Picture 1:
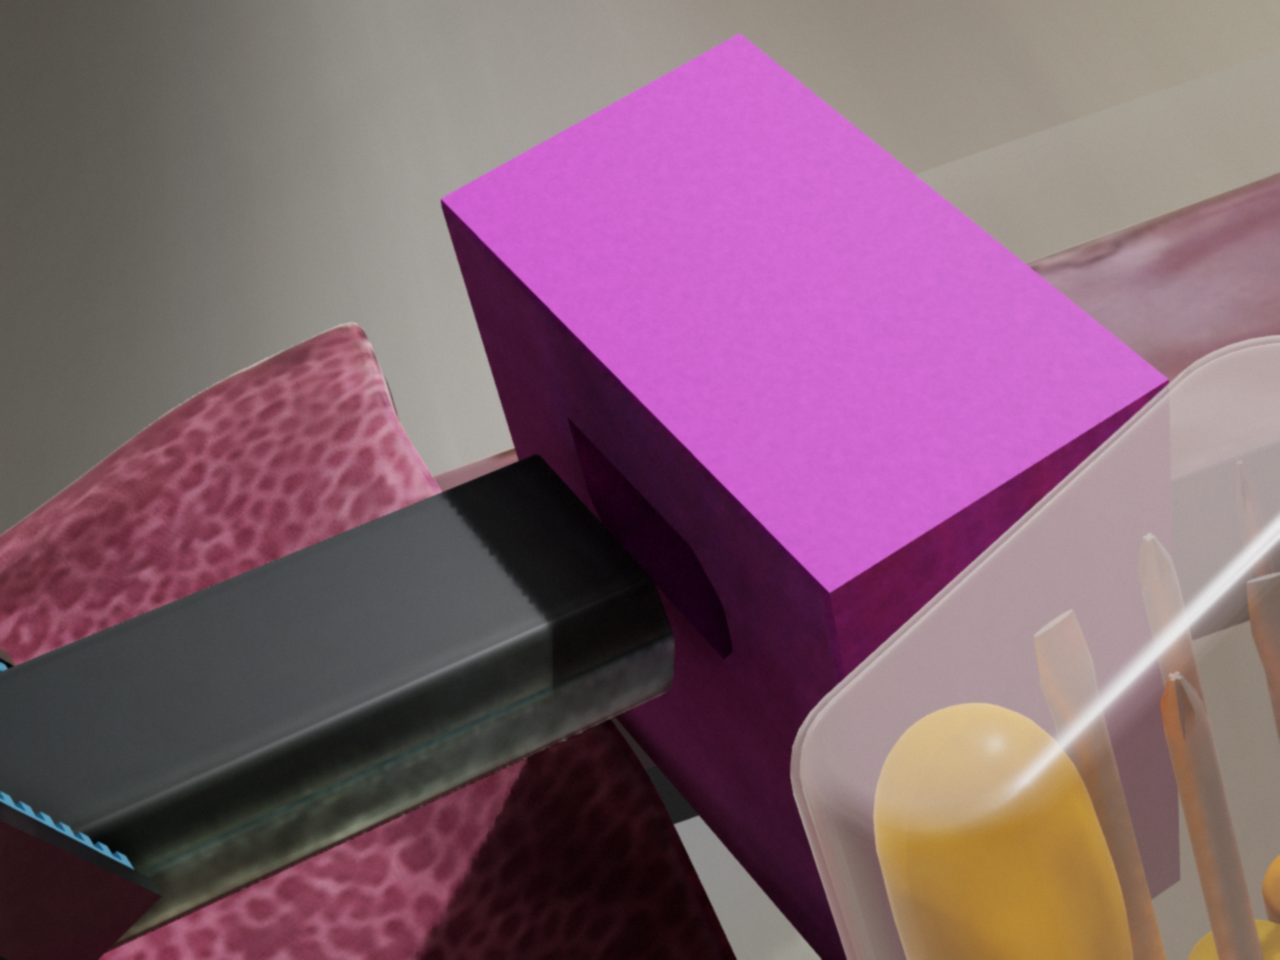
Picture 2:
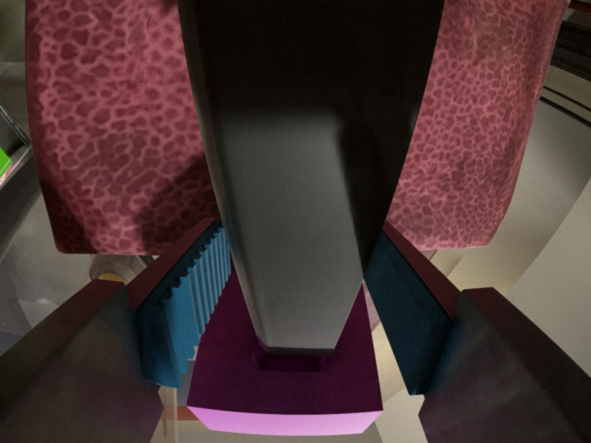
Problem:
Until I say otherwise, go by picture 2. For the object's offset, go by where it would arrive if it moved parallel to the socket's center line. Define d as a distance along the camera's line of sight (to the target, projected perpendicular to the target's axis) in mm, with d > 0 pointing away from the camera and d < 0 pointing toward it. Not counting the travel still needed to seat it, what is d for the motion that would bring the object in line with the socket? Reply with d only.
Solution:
-6
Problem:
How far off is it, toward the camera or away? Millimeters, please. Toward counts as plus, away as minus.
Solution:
-6 mm
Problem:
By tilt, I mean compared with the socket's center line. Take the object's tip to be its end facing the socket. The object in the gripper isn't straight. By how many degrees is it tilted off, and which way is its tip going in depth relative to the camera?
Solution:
12°, tip away from the camera
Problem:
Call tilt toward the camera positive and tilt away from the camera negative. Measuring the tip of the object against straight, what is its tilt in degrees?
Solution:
-12°
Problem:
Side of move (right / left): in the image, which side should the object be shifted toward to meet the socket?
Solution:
Left
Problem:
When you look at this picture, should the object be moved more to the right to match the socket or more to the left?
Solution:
left
